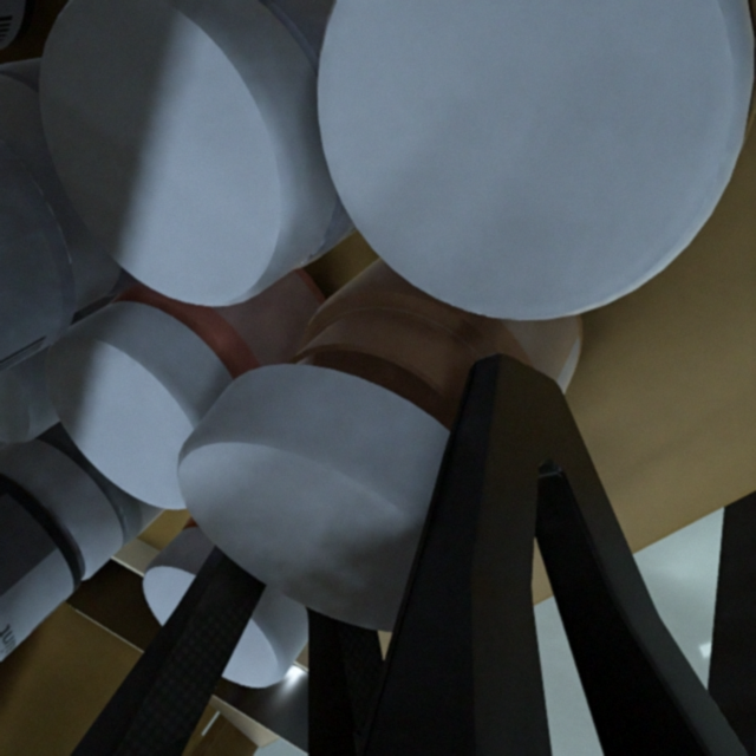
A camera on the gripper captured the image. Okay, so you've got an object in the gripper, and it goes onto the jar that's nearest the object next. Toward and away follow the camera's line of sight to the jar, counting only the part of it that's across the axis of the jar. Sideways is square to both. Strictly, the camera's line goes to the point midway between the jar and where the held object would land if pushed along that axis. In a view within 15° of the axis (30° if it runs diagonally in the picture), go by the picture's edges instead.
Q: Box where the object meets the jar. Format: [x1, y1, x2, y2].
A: [210, 280, 620, 690]
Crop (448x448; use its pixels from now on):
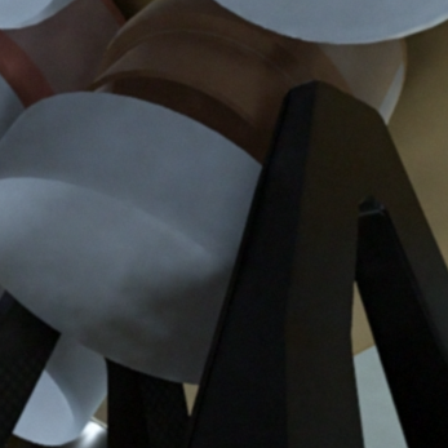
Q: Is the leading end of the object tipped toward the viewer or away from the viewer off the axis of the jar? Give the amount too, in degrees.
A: toward, 7 degrees
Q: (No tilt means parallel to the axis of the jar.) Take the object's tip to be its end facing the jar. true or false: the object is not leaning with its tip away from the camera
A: true
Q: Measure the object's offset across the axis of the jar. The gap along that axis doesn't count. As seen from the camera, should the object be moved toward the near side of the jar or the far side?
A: far
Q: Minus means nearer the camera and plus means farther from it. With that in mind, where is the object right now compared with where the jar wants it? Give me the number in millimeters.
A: -2.1 mm
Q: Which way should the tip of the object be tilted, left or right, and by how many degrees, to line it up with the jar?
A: Right, 9 degrees
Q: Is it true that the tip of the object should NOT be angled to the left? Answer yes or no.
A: yes
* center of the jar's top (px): [177, 188]
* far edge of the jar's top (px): [128, 250]
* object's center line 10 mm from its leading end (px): [125, 268]
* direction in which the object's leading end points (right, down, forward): [0.38, -0.67, 0.64]
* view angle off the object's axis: 59 degrees
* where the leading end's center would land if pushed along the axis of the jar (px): [180, 179]
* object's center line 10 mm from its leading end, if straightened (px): [119, 257]
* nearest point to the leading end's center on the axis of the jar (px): [152, 220]
